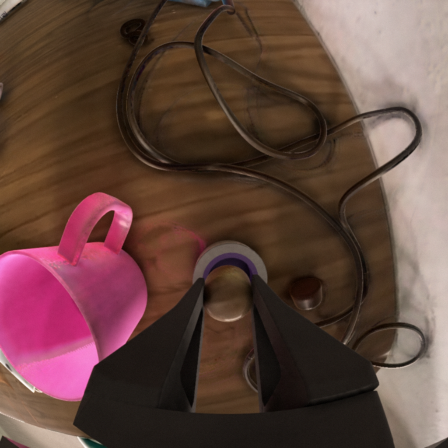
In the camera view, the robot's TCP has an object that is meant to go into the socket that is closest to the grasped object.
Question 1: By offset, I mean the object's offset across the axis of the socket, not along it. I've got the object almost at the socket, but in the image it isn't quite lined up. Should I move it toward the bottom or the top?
bottom
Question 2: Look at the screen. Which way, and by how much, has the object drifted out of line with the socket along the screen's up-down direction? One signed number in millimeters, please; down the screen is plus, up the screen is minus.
-2.8 mm
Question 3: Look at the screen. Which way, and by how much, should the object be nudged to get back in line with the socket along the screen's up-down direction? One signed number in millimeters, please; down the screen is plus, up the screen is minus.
+2.8 mm
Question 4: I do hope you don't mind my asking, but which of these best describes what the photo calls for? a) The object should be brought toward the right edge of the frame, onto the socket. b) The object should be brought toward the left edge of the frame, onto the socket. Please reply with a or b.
a
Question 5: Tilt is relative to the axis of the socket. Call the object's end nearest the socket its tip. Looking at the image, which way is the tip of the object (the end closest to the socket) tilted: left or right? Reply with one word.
right
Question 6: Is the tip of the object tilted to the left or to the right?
The tip is tilted to the right.
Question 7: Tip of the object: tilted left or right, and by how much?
Right by 3.6°
